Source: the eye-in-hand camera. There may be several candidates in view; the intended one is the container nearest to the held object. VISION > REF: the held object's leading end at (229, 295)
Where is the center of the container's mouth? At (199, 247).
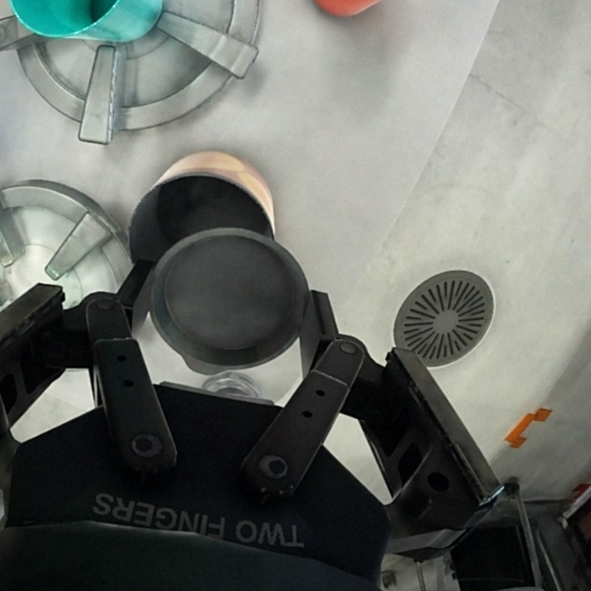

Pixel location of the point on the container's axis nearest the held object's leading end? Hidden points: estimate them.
(197, 252)

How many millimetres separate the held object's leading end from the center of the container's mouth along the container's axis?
5.7 mm

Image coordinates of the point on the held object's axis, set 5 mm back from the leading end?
(228, 301)

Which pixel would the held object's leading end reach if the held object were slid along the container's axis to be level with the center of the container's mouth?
(229, 289)

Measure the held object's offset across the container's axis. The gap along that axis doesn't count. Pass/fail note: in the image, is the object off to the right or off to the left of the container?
Off to the right

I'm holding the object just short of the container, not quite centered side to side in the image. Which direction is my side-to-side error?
Rightward.

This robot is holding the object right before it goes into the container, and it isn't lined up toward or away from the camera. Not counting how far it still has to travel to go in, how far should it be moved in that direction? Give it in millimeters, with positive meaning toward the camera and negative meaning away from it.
+16.2 mm

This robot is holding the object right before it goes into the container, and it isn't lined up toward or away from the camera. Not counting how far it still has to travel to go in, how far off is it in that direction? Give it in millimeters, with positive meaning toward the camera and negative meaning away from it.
-16.2 mm

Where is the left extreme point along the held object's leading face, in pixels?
(162, 281)
